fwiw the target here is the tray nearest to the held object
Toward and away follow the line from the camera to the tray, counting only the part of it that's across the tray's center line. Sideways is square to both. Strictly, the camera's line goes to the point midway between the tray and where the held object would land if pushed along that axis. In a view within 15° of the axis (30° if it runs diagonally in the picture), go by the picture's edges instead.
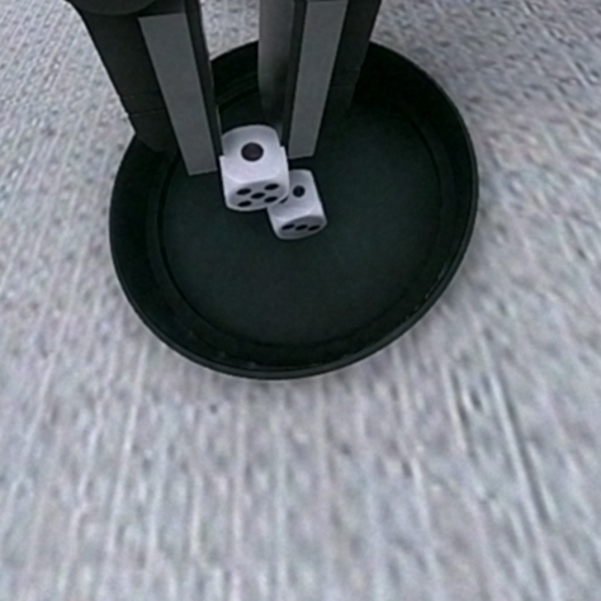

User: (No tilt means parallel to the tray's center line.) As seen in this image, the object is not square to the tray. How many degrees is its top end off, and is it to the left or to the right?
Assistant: 15 degrees, to the right
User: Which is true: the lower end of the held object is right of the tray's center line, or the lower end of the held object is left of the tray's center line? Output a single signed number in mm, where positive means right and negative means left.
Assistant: -6.8
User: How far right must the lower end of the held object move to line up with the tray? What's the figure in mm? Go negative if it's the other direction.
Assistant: +6.8
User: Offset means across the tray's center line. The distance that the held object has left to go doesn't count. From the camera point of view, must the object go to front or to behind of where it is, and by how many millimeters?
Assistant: To behind, 6.1 mm
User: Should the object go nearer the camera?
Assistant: No
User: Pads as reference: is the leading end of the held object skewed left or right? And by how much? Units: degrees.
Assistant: 0 degrees
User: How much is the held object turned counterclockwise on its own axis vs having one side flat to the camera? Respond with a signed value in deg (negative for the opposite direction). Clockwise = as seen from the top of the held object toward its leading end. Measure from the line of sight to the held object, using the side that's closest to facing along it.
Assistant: +8
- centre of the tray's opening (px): [276, 157]
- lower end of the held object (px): [253, 182]
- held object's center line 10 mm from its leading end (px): [252, 156]
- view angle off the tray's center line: 33 degrees
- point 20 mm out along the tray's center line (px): [249, 103]
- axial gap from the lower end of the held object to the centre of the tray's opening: 5.7 mm
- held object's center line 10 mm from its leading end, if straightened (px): [236, 157]
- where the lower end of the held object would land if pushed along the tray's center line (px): [261, 194]
